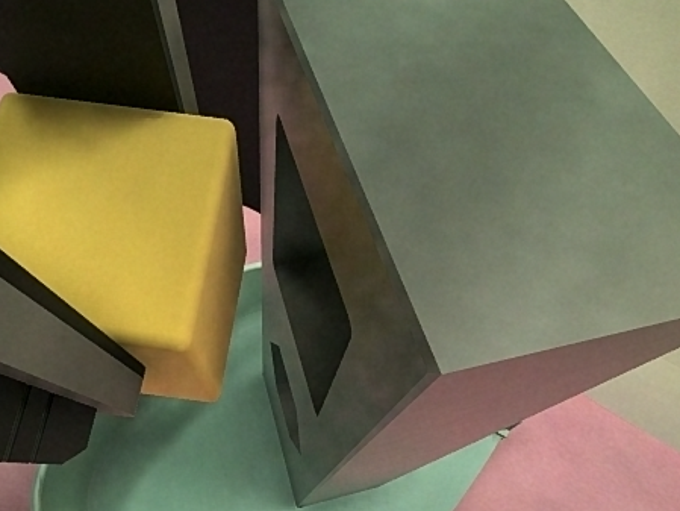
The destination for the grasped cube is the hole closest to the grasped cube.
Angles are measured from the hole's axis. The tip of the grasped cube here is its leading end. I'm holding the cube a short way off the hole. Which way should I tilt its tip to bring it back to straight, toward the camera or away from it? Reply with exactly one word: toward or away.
away

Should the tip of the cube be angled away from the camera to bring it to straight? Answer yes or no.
yes

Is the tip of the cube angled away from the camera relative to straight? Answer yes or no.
no

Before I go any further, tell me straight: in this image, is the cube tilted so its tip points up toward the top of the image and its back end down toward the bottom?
No

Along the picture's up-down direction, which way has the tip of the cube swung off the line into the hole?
Downward

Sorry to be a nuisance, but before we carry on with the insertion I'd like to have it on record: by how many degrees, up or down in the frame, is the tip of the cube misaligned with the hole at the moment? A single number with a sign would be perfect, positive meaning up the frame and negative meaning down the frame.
-19°

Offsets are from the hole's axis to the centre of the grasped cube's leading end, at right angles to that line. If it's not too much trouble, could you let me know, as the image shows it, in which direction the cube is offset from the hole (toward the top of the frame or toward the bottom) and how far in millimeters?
Toward the top of the frame, 2.4 mm

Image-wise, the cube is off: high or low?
High
